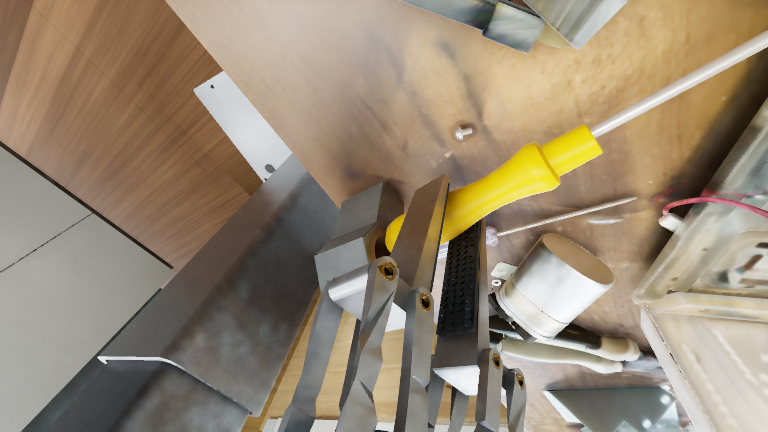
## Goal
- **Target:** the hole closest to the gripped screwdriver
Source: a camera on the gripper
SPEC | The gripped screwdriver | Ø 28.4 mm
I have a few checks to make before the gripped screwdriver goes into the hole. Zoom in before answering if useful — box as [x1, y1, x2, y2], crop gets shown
[340, 140, 560, 360]
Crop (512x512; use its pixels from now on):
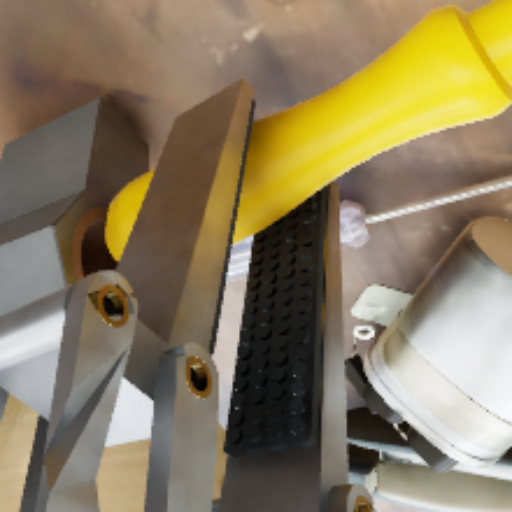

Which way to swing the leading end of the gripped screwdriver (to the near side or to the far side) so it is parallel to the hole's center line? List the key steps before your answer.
If it were straight, the gripped screwdriver would be seen about 59° from end-on
It's seen about 53° from end-on
Its tail end leans 59 - 53 = 6° to the near side, so its leading end points to the far side
Final answer: Near side

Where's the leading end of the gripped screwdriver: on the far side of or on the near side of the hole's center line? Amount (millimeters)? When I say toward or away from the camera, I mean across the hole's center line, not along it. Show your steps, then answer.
Leading end at (122,244), hole at (116,274)
Gap along the axis ≈ 1.3 mm
Pushed straight in, it lands at (119,245)
Its miss has a component of 11.2 px to the far side
Scale that way ≈ 1.82 px/mm
Offset = 11.2 / 1.82 = 6.2 mm
Final answer: Far side, 6.2 mm
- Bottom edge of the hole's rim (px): (135,329)
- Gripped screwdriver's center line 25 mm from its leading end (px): (188,208)
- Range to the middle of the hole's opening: 19.1 cm
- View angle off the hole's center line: 58 deg
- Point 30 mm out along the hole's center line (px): (210,244)
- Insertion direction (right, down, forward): [-0.80, 0.33, 0.50]
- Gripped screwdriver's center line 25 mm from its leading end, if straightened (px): (197,218)
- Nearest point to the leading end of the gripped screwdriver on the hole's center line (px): (120,272)
